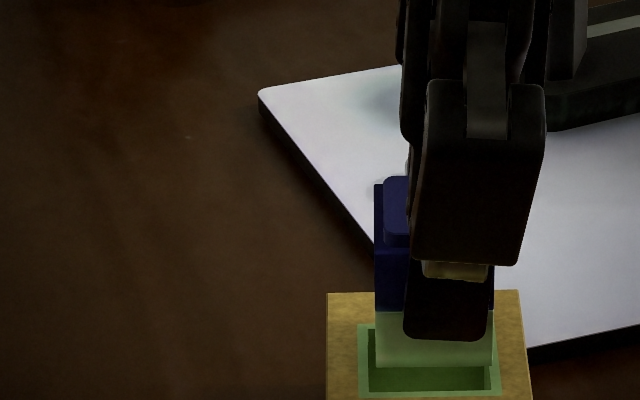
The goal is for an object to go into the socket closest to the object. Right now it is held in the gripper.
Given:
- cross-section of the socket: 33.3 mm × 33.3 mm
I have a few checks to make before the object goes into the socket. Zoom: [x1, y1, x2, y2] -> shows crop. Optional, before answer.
[320, 180, 540, 400]
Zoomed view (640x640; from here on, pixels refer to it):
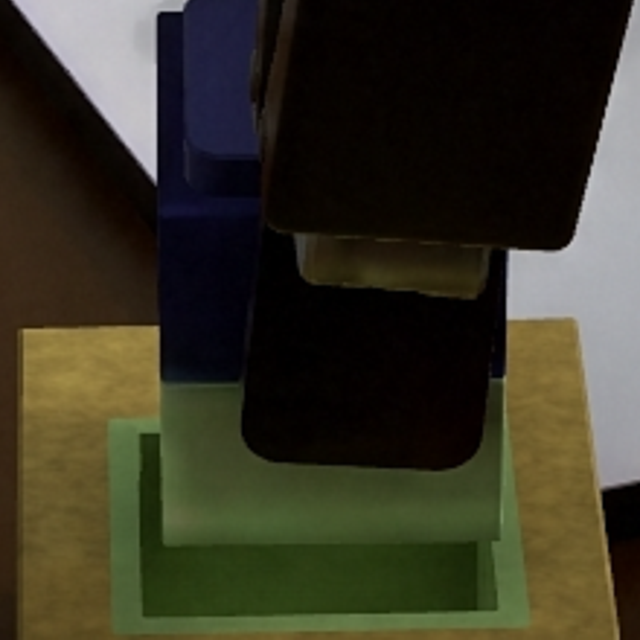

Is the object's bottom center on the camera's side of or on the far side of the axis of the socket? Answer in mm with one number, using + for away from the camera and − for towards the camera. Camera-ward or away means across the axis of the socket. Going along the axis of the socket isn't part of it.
+2.8

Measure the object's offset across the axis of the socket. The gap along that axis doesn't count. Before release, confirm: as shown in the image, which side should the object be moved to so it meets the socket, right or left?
Left

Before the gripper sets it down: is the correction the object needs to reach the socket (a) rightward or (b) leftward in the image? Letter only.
b

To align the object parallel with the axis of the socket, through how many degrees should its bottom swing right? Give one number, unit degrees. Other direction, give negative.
0

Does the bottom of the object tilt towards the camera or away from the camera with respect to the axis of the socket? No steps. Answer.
Away

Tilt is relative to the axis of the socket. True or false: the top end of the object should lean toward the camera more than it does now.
False

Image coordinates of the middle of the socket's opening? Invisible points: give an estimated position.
[314, 520]

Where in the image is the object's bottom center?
[328, 438]

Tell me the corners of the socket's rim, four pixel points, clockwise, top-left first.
[137, 432], [479, 426], [499, 611], [141, 618]

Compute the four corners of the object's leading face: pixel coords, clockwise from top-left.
[161, 336], [488, 332], [502, 543], [162, 547]

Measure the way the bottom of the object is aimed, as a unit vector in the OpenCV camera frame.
[0.03, 0.81, 0.59]

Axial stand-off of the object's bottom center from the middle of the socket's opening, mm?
7.4 mm

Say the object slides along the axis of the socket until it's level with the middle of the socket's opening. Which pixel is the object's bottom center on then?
[328, 504]
